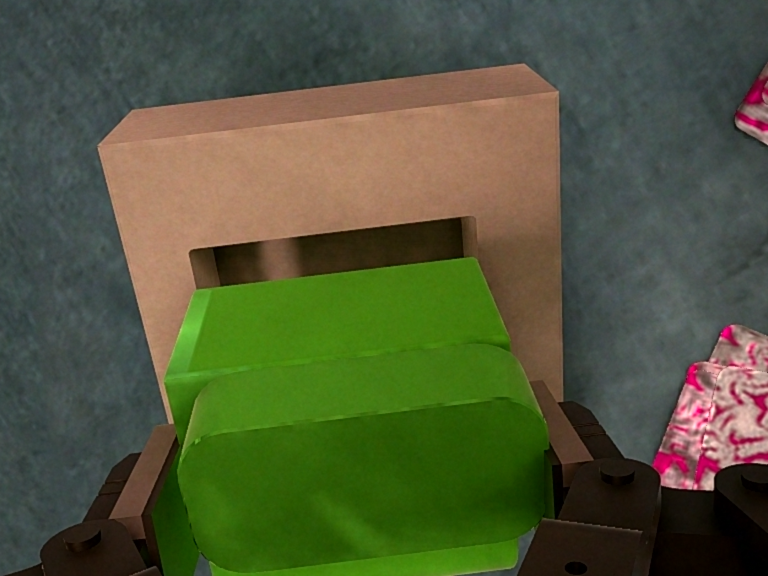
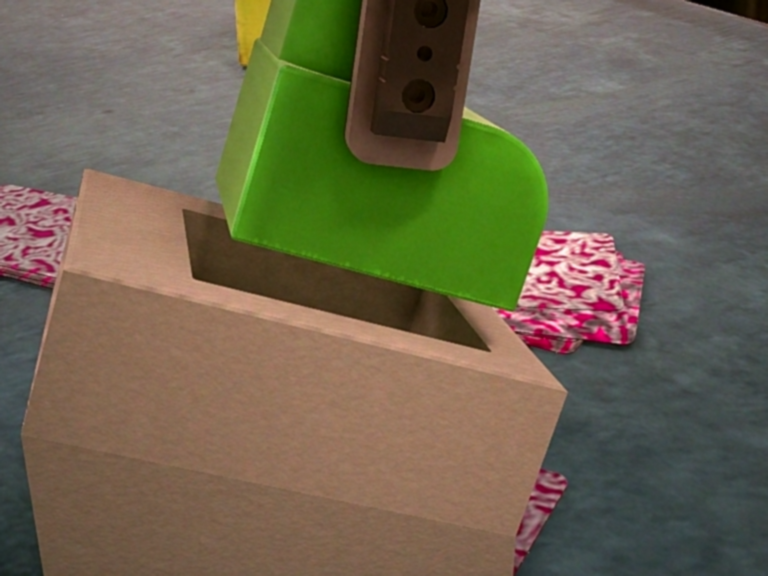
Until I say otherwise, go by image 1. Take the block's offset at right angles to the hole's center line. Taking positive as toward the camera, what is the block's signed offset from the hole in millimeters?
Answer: -4 mm
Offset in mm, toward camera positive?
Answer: -4 mm
